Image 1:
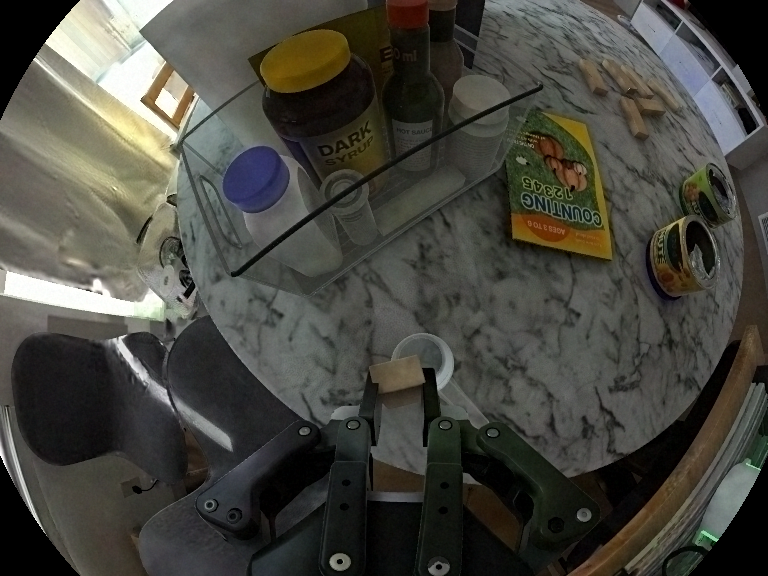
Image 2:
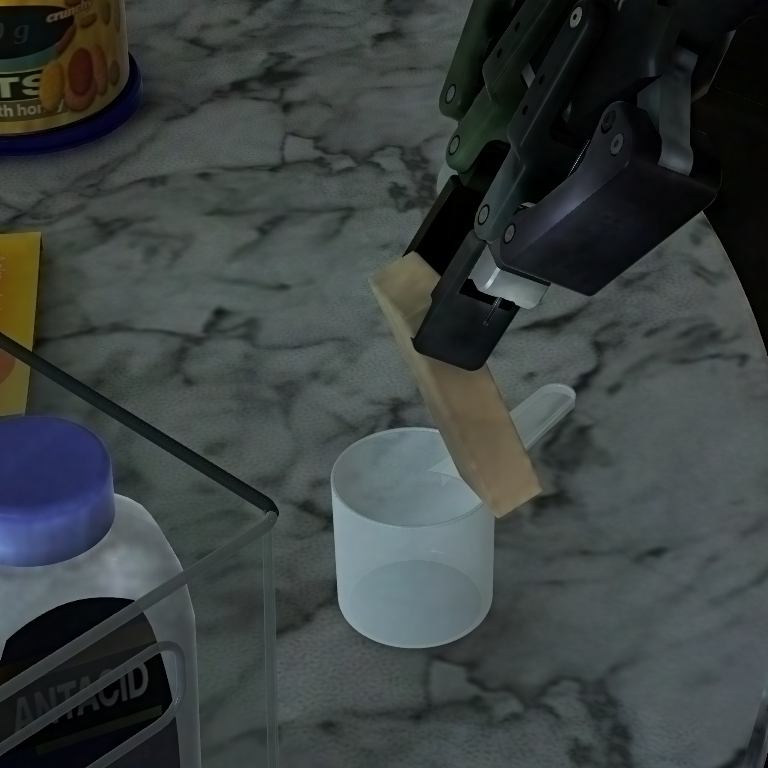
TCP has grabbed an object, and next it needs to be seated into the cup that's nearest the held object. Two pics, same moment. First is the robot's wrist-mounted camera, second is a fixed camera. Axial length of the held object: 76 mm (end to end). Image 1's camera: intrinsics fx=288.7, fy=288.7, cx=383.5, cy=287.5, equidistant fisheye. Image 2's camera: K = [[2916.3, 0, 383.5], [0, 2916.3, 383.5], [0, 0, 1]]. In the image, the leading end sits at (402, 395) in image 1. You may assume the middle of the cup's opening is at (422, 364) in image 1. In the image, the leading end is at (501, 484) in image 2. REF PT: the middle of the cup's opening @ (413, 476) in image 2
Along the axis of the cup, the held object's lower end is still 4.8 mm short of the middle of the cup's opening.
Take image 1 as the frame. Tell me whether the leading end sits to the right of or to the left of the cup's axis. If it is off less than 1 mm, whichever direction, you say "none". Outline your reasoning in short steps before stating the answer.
Leading end at (402, 395), cup at (422, 364)
Gap along the axis ≈ 4.8 mm
Pushed straight in, it lands at (402, 394)
Its miss has a component of 20.1 px to the left
Scale that way ≈ 1.35 px/mm
Offset = 20.1 / 1.35 = 14.9 mm
So: Left
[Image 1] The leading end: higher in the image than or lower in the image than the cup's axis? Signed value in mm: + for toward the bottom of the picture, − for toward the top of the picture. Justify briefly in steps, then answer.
Leading end at (402, 395), cup at (422, 364)
Gap along the axis ≈ 4.8 mm
Pushed straight in, it lands at (402, 394)
Its miss has a component of 29.7 px toward the bottom of the picture
Scale that way ≈ 1.32 px/mm
Offset = 29.7 / 1.32 = 22.5 mm
So: 22.5
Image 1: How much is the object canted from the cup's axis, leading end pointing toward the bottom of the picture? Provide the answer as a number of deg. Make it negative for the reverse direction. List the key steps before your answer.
Leading end at (402, 395)
50 mm back along its center line: (399, 384)
If it were straight, that would be at (398, 413)
The difference has a component of 28.5 px toward the top of the picture
At about 1.71 px/mm, that's 28.5 / 1.71 = 16.7 mm
Its back end leans asin(16.7 / 50) = 20° that way, so its leading end points toward the bottom of the picture
So: 20
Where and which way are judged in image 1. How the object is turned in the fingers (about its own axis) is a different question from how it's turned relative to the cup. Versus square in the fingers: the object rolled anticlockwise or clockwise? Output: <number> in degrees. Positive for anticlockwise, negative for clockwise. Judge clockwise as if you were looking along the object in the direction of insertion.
14
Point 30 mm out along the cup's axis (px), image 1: (424, 369)
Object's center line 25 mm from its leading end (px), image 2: (472, 420)
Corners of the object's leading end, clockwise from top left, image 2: (459, 476), (505, 448), (544, 491), (498, 520)
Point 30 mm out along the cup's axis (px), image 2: (411, 390)
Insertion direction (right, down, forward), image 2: [0.02, 0.81, 0.59]
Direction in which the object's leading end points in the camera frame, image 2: [0.35, 0.72, 0.60]
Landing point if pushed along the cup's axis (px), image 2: (501, 497)
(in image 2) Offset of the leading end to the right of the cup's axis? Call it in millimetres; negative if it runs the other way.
25.0
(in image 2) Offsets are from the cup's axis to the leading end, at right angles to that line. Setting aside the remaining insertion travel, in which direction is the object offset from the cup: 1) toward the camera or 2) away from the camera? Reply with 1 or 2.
1
